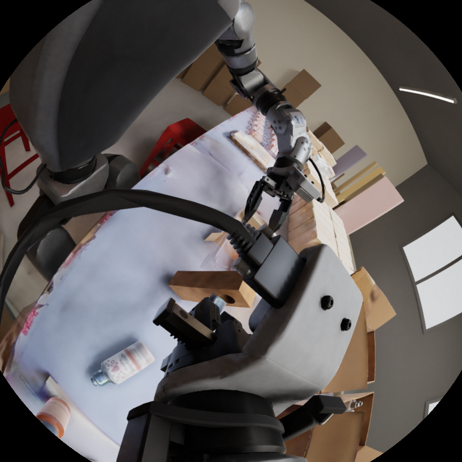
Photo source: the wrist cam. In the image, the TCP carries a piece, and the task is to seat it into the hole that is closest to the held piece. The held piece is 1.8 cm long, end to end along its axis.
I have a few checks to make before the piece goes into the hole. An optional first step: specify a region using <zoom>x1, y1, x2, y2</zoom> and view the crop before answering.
<zoom>150, 250, 250, 350</zoom>
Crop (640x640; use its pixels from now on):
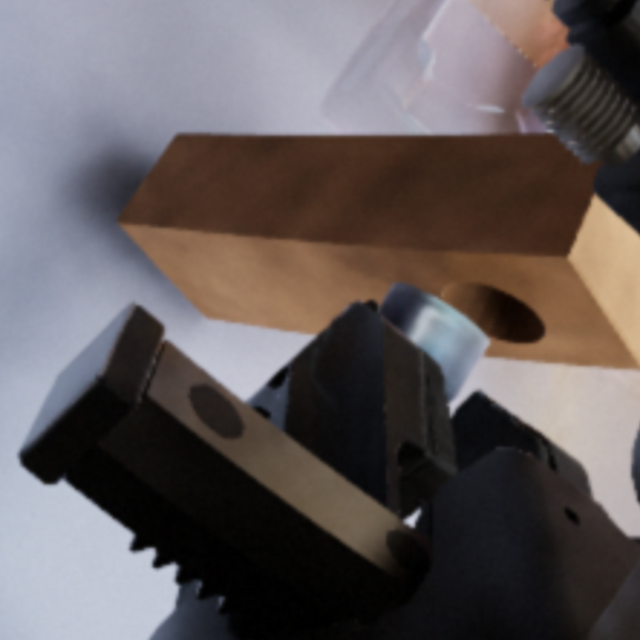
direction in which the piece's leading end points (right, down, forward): [0.49, -0.70, 0.52]
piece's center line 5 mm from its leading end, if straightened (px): [428, 339]
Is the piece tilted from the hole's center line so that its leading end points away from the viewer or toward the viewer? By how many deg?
13° toward
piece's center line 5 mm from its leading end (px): [424, 340]
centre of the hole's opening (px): [493, 313]
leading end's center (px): [441, 313]
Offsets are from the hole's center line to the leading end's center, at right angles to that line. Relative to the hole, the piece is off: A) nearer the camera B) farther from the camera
A
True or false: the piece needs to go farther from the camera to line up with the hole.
True
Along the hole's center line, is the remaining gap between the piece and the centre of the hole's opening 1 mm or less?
no
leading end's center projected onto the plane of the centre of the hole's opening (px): [458, 277]
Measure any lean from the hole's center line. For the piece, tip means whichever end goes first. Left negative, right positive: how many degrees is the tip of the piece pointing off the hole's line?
6°
